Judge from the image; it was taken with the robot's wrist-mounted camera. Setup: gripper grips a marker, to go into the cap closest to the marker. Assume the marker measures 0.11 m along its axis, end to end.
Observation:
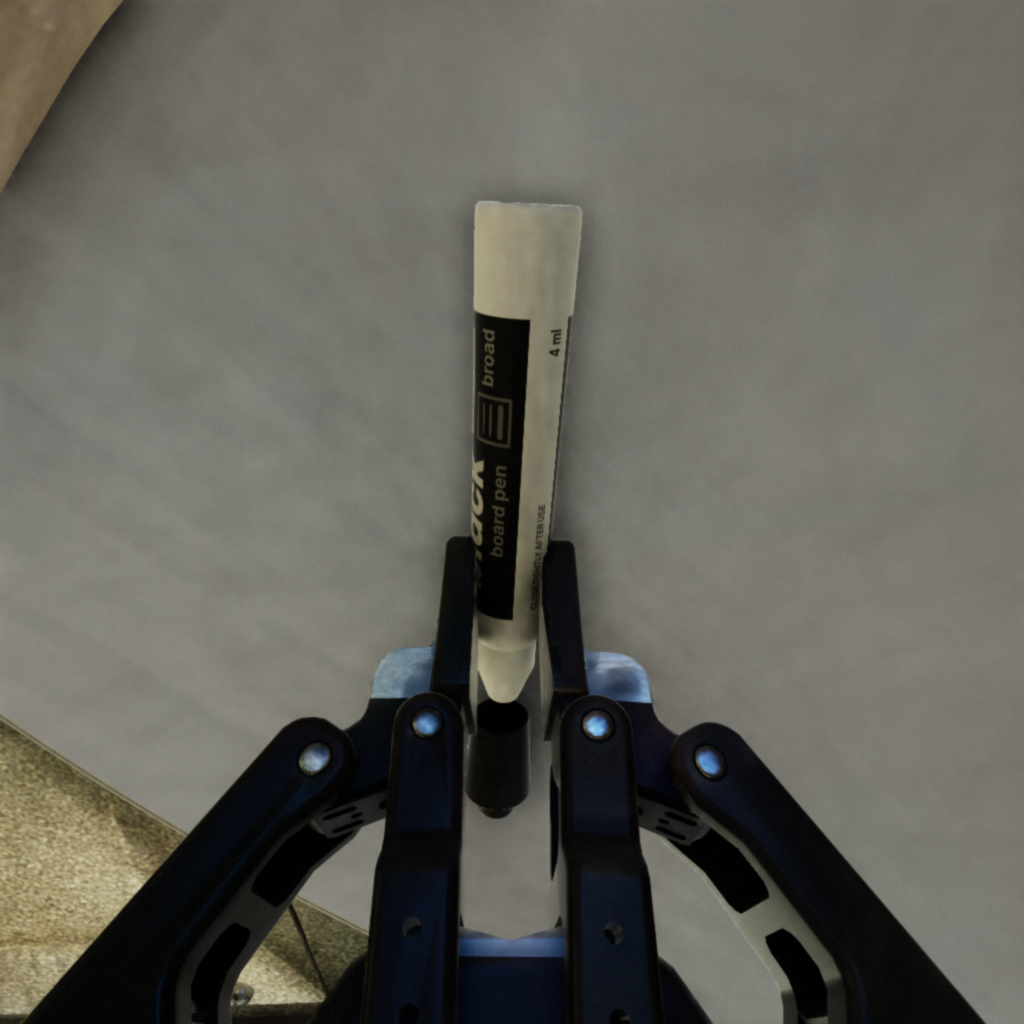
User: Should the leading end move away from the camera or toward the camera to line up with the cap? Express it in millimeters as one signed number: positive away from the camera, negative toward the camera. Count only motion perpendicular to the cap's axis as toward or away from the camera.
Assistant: +4

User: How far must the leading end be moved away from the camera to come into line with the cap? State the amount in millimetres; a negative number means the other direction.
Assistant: +4

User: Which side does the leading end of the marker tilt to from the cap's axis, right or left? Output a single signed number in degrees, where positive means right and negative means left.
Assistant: +0.1

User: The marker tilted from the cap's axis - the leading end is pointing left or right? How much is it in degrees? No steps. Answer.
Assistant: right, 0.1 deg

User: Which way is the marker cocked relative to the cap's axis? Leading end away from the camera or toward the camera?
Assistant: away

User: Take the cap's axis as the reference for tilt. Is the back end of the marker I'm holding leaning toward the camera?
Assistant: Yes.
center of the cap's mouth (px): (500, 716)
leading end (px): (503, 691)
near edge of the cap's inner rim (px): (499, 734)
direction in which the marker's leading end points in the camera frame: [-0.05, 0.89, 0.46]
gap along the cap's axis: 11 mm
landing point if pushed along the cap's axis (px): (501, 726)
